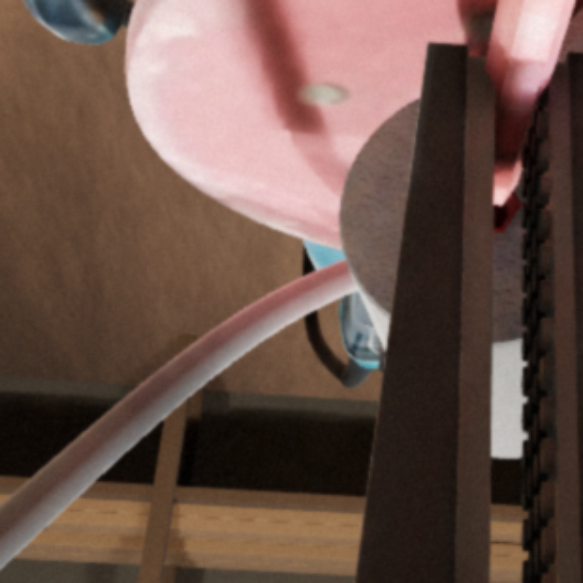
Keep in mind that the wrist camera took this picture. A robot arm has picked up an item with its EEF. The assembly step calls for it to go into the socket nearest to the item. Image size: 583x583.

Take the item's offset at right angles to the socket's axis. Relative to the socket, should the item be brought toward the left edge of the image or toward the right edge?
It should be brought toward the left edge.
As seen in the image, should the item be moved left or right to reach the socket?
Left
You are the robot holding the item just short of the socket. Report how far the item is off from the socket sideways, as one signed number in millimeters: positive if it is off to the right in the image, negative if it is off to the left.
+1.1 mm
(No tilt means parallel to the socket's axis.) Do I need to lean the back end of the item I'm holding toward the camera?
No.
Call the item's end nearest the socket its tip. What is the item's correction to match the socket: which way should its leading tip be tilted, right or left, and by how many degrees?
Right, 9 degrees
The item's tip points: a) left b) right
a
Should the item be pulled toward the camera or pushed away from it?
pulled
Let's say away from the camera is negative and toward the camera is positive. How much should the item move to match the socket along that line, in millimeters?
+1.8 mm
